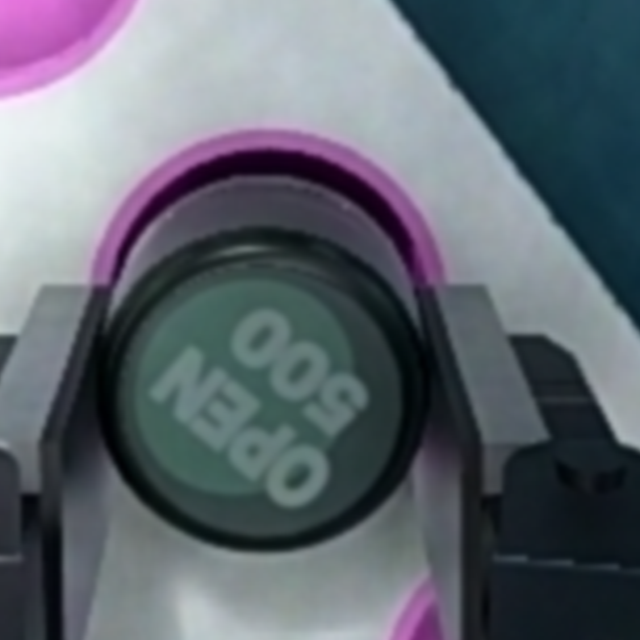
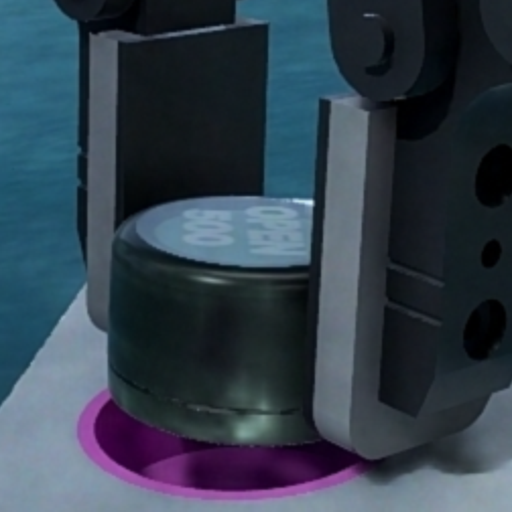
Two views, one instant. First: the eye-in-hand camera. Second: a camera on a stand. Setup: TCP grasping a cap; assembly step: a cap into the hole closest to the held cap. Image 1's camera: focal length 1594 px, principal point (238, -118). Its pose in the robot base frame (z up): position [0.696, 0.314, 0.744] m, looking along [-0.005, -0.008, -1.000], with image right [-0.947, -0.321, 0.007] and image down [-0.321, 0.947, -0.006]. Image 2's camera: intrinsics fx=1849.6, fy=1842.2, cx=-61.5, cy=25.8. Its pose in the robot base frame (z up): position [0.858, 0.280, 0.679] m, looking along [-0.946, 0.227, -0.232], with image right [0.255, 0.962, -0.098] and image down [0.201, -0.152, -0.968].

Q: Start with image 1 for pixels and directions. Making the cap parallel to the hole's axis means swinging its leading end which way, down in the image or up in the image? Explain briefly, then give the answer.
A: Leading end at (264, 321)
10 mm back along its center line: (263, 360)
If it were straight, that would be at (267, 350)
The difference has a component of 10.4 px down in the image
At about 10.88 px/mm, that's 10.4 / 10.88 = 1.0 mm
Its rear end leans asin(1.0 / 10) = 6° that way, so its leading end points up in the image
=> Down
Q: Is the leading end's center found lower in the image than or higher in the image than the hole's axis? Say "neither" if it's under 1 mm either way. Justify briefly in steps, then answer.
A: Leading end at (264, 321), hole at (267, 309)
Gap along the axis ≈ 3.7 mm
Pushed straight in, it lands at (263, 311)
Its miss has a component of 1.7 px down in the image
Scale that way ≈ 9.95 px/mm
Offset = 1.7 / 9.95 = 0.2 mm
=> neither
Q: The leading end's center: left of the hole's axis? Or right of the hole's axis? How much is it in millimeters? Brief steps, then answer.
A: Leading end at (264, 321), hole at (267, 309)
Gap along the axis ≈ 3.7 mm
Pushed straight in, it lands at (263, 311)
Its miss has a component of 4.1 px left
Scale that way ≈ 9.93 px/mm
Offset = 4.1 / 9.93 = 0.4 mm
=> Left, 0.4 mm
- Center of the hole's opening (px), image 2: (238, 421)
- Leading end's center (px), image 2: (240, 391)
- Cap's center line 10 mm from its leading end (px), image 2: (243, 306)
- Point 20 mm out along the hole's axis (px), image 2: (227, 254)
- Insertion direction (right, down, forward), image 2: [0.10, 0.97, 0.23]
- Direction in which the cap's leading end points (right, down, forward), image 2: [0.00, 0.98, 0.21]
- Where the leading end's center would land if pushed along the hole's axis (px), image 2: (242, 421)
